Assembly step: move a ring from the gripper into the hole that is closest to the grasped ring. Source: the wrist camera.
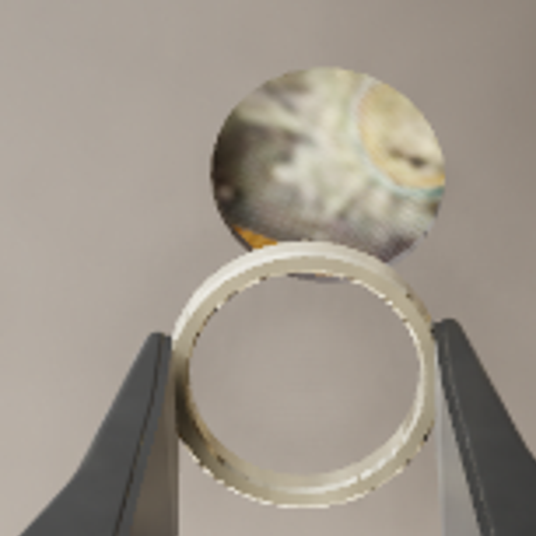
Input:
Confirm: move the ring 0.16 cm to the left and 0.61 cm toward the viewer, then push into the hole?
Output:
No. Swing the ring's back end 4 degrees to the left and 6 degrees away from the viewer, pivoting on its leading end. Then make that move, and slide it straight in.
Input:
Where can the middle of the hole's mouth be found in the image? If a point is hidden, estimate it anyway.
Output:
(327, 177)
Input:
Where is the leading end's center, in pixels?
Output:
(305, 369)
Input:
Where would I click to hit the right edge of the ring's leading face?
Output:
(439, 388)
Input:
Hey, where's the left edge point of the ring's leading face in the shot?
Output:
(169, 349)
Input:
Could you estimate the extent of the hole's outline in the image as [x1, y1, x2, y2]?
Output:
[210, 68, 444, 282]
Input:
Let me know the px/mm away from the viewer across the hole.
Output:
7.0
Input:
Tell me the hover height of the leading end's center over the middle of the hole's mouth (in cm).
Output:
3.65
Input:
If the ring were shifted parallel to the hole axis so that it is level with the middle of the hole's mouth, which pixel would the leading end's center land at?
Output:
(331, 220)
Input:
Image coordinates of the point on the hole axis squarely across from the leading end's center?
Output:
(299, 318)
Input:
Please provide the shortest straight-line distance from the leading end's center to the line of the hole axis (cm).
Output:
0.63
